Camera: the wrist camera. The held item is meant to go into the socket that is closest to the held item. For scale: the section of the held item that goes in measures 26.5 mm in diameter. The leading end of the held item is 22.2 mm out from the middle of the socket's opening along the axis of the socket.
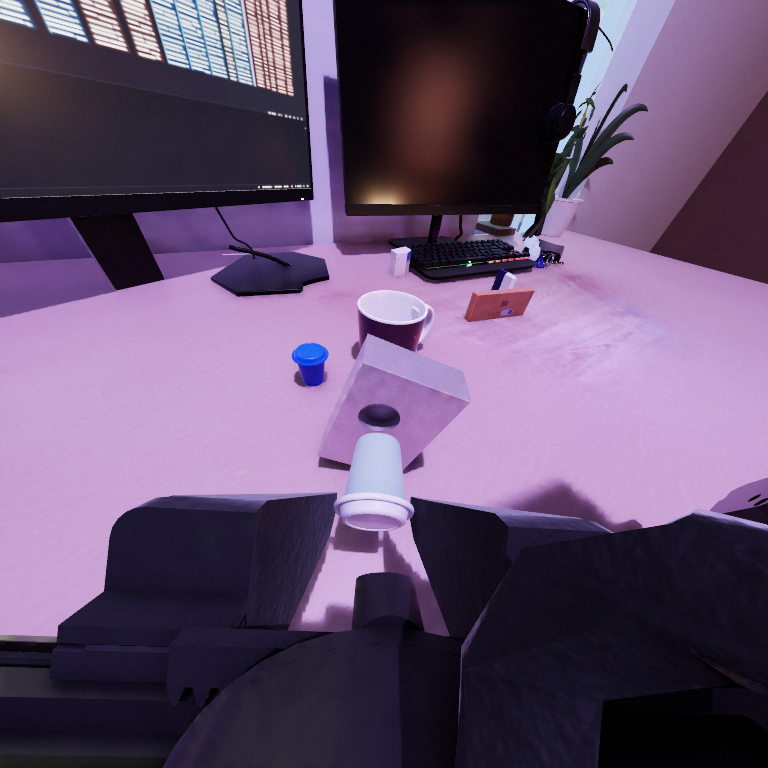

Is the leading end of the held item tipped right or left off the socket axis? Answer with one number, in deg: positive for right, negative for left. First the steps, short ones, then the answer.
Leading end at (378,443)
30 mm back along its center line: (374,496)
If it were straight, that would be at (374,495)
The difference has a component of 0.7 px right
At about 2.04 px/mm, that's 0.7 / 2.04 = 0.3 mm
Its back end leans asin(0.3 / 30) = 1° that way, so its leading end points left
Final answer: -1
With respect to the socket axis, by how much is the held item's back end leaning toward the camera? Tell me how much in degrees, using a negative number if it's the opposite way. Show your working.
If it were straight, the held item would be seen about 56° from end-on
It's seen about 60° from end-on
Its back end leans 60 - 56 = 4° away from the camera, so its leading end points toward the camera
Final answer: -4
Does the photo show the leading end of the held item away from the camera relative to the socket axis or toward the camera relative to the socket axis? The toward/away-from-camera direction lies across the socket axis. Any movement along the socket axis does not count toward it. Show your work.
Leading end at (378,443), socket at (379,418)
Gap along the axis ≈ 22.2 mm
Pushed straight in, it lands at (380,413)
Its miss has a component of 4.5 px toward the camera
Scale that way ≈ 1.01 px/mm
Offset = 4.5 / 1.01 = 4.5 mm
Final answer: Toward
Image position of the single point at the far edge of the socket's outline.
(378,431)
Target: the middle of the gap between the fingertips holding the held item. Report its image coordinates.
(373,500)
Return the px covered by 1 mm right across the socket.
1.5
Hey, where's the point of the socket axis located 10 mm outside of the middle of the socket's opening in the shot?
(377,430)
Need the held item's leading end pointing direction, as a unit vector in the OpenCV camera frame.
[0.05, -0.72, 0.69]
